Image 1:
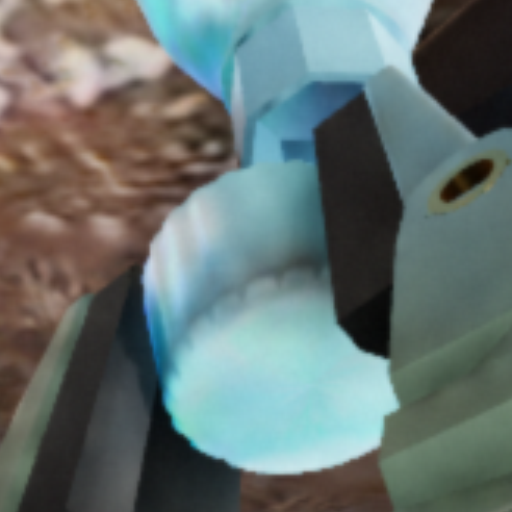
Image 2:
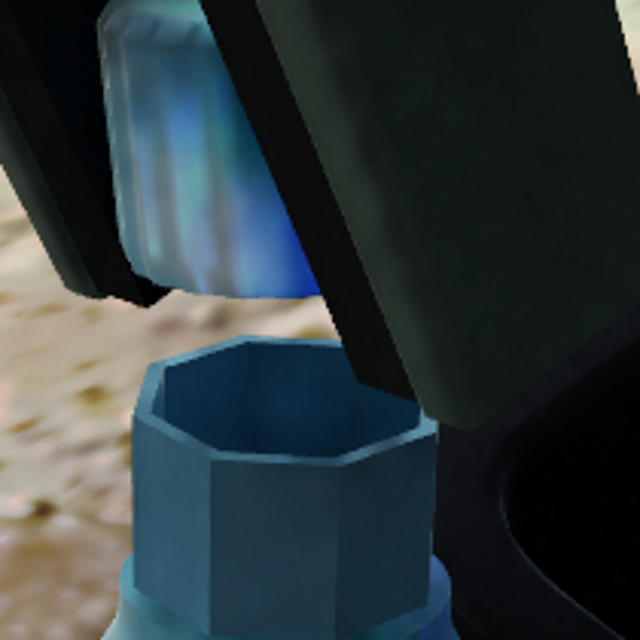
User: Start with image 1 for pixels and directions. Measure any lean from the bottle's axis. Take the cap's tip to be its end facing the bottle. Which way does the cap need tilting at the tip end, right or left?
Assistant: Right

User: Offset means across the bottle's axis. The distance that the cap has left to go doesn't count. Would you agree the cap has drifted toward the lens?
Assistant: No

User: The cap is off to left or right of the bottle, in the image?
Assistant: Left

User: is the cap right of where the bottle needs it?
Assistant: no

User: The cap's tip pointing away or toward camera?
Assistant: away
